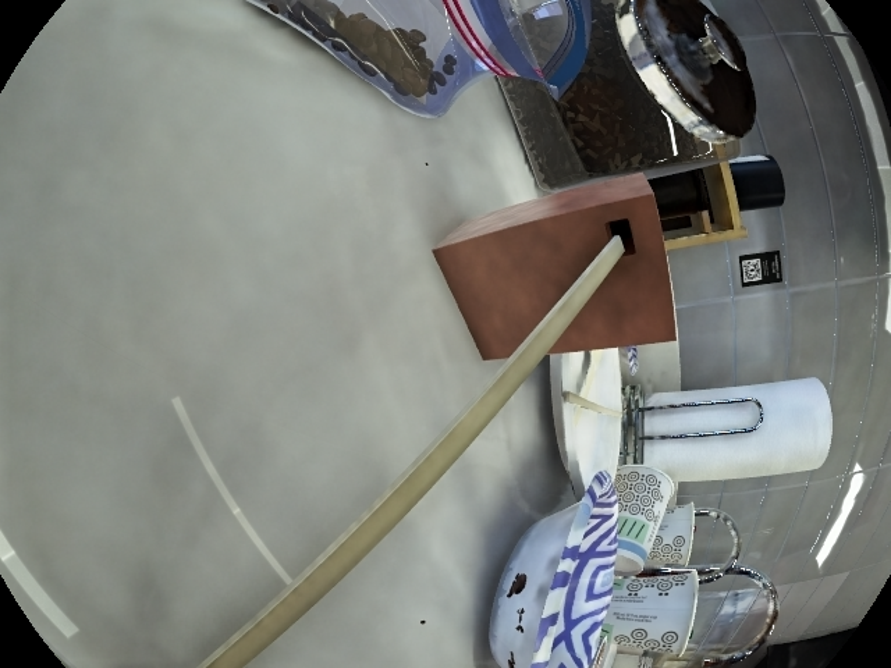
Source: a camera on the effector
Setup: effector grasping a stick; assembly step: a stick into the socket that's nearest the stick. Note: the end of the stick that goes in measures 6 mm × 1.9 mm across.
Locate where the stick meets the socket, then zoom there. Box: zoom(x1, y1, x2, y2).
zoom(540, 190, 680, 330)
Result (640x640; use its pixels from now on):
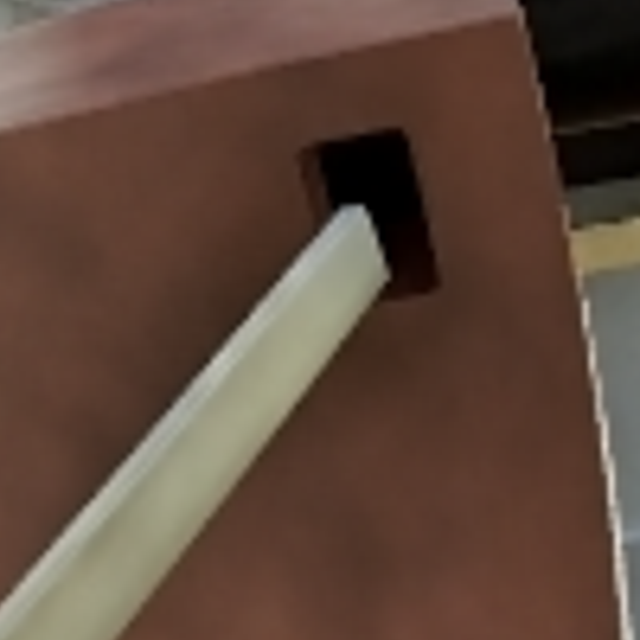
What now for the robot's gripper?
Tilt the stick's back end 19 degrees right and 8 degrees closer to the camera, pivoting on its leading end. Turn it 6 degrees clockwise, as seen from its back end. Then push it straight in.
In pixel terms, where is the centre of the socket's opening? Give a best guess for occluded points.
(370, 220)
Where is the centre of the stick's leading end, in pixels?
(364, 243)
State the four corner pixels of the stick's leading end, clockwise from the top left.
(338, 208), (364, 203), (391, 277), (365, 281)
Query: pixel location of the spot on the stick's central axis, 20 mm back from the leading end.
(253, 407)
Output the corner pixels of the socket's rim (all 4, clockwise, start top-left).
(293, 148), (404, 125), (442, 291), (336, 310)
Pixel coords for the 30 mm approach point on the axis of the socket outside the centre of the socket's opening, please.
(376, 429)
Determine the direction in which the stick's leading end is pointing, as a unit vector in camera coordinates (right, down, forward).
[0.64, -0.62, 0.44]
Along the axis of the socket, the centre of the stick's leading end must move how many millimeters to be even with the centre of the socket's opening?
3.2 mm
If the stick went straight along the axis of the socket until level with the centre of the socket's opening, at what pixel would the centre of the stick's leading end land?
(364, 226)
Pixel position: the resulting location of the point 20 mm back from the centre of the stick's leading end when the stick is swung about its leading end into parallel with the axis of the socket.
(367, 377)
